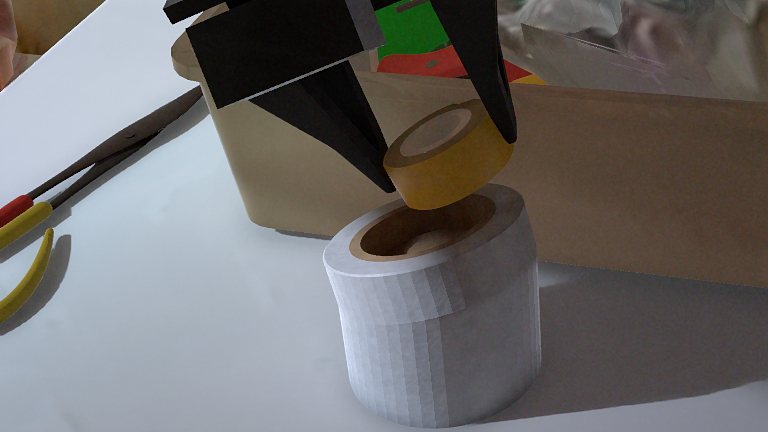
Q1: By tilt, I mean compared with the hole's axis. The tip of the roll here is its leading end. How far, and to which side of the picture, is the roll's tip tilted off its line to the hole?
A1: 13° to the right
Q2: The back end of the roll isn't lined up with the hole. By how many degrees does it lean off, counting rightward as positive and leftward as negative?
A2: -13°
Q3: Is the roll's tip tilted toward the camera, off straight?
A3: No.
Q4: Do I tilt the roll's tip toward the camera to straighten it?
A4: Yes.
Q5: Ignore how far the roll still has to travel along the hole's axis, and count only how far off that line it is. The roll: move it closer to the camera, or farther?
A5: Closer
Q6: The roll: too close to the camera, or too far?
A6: Too far
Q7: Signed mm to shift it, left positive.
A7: 17.9 mm
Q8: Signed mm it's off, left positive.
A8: -17.9 mm
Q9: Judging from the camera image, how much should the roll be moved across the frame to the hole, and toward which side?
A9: 17.9 mm toward the left
